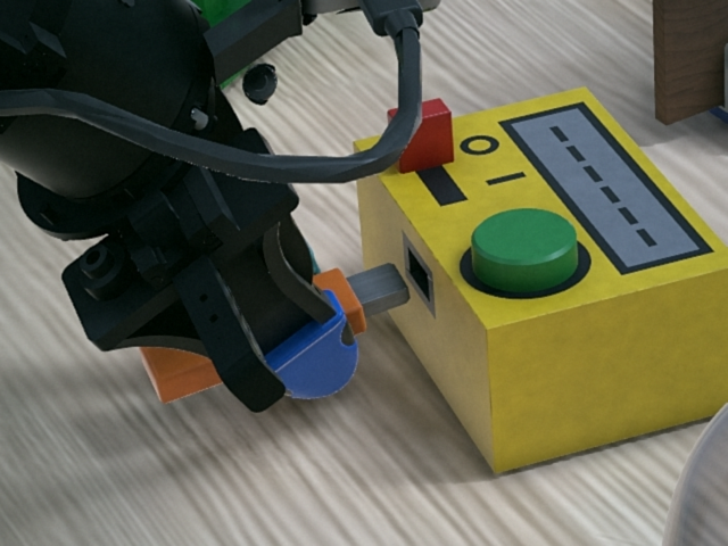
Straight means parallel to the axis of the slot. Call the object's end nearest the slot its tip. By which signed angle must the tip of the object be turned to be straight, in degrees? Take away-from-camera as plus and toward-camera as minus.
+5°
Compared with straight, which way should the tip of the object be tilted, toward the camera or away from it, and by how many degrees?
Away from the camera, 5°
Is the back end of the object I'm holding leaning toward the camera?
No.
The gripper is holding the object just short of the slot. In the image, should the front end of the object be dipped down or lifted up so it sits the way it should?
down
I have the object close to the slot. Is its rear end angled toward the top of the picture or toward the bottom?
Bottom
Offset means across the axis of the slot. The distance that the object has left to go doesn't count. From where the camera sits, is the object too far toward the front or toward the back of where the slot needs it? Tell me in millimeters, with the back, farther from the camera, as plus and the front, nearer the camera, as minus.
+5 mm
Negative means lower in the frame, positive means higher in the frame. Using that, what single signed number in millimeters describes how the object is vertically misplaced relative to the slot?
-1 mm
